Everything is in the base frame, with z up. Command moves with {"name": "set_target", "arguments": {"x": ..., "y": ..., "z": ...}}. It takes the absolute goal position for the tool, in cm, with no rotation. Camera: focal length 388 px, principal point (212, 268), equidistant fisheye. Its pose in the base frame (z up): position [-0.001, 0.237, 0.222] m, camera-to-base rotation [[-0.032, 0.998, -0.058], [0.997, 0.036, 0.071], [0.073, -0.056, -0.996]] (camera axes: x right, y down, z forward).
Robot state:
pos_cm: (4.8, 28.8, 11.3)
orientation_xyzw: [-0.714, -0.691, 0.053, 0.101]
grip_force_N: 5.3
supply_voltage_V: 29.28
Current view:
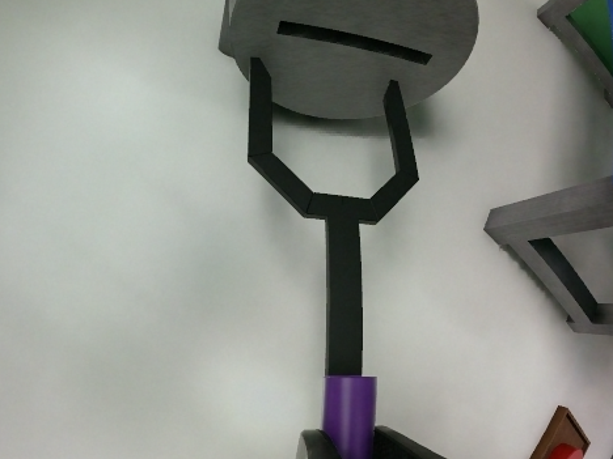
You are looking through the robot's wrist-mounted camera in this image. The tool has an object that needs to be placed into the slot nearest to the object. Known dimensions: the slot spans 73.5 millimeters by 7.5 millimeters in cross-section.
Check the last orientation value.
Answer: [-0.714, -0.691, 0.053, 0.101]
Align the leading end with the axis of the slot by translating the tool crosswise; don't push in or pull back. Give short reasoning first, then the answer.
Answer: Now at (4.8, 28.8, 11.3)
Move by (-0.4, 1.1, 1.7)
x: 4.8 - 0.4 = 4.4
y: 28.8 + 1.1 = 29.9
z: 11.3 + 1.7 = 13.0
Answer: {"name": "set_target", "arguments": {"x": 4.4, "y": 29.9, "z": 13.0}}
